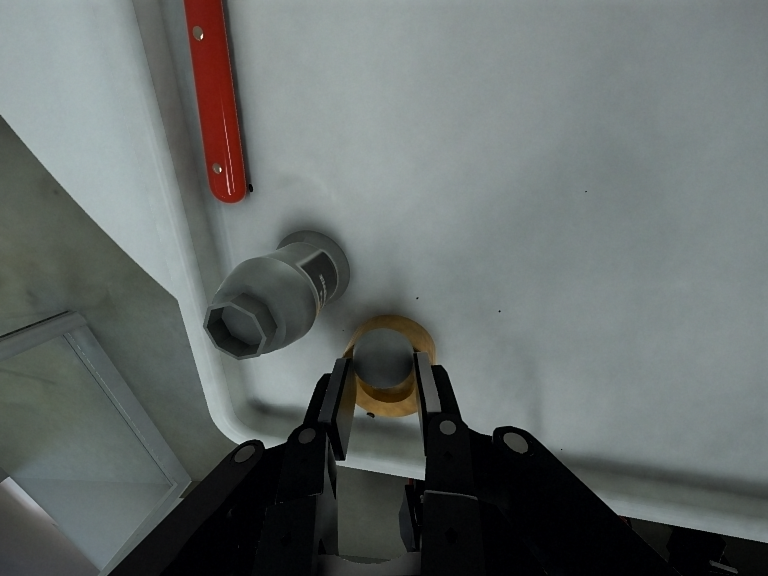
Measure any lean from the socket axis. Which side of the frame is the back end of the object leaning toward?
Right

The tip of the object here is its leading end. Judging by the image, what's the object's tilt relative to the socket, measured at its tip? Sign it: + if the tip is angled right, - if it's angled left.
-7.8°

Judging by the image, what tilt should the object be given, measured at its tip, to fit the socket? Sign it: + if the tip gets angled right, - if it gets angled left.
7.8°

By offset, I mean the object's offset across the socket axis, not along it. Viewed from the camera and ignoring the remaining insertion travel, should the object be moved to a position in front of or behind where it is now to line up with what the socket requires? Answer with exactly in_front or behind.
behind

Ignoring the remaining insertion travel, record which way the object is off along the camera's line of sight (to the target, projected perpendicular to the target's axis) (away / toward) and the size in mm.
Toward, 19.6 mm

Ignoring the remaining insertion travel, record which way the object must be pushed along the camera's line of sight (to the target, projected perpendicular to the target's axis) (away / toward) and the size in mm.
Away, 19.6 mm

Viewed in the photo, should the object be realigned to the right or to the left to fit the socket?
Right

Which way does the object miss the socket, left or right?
left

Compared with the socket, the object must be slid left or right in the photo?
Right
